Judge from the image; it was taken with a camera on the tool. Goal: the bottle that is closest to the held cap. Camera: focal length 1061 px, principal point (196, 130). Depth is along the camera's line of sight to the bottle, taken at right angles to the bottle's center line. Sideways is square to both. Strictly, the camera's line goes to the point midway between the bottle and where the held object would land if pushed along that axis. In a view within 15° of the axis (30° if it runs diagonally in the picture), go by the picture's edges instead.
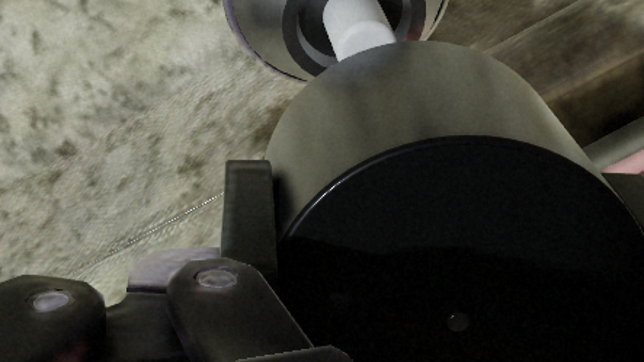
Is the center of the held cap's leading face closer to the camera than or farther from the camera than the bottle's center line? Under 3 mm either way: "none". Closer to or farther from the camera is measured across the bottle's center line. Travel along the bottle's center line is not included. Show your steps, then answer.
Leading end at (411, 185), bottle at (367, 51)
Gap along the axis ≈ 33.8 mm
Pushed straight on, it lands at (371, 89)
Its miss has a component of 36.6 px farther from the camera
Scale that way ≈ 4.36 px/mm
Offset = 36.6 / 4.36 = 8.4 mm
Final answer: farther
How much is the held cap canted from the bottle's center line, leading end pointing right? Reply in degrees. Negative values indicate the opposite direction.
1
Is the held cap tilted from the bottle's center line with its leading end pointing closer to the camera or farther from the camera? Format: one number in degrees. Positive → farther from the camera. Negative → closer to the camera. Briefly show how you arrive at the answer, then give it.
If it were straight, the held cap would be seen about 37° from end-on
It's seen about 24° from end-on
Its tail end leans 37 - 24 = 13° closer to the camera, so its leading end points farther from the camera
Final answer: 13
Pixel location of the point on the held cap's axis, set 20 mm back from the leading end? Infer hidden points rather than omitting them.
(429, 234)
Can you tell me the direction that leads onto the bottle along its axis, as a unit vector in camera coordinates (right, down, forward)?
[-0.06, -0.52, 0.85]
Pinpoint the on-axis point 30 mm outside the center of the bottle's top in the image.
(403, 131)
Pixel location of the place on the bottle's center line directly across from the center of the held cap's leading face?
(408, 143)
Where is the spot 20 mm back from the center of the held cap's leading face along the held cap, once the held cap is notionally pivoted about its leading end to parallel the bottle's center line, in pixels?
(442, 258)
